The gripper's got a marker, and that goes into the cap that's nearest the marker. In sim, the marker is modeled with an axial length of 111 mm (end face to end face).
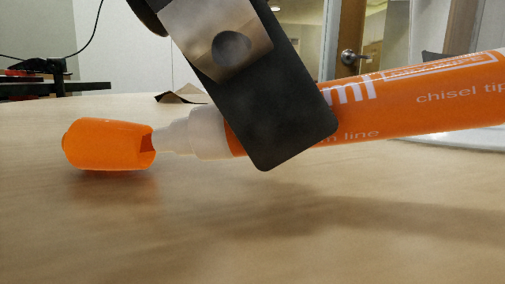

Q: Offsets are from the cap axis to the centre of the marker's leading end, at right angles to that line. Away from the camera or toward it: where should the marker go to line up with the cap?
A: Away from it
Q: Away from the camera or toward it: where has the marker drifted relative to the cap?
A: Toward it
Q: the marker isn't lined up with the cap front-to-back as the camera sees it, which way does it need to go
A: back, away from the camera
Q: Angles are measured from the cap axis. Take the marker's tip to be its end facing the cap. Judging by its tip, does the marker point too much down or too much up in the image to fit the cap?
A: down
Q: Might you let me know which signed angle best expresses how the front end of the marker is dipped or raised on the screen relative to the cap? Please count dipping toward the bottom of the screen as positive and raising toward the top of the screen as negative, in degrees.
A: +11°
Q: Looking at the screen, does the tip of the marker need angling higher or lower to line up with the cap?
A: Higher
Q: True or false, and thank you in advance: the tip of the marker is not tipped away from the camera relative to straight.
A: False
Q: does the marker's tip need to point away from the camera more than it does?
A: no
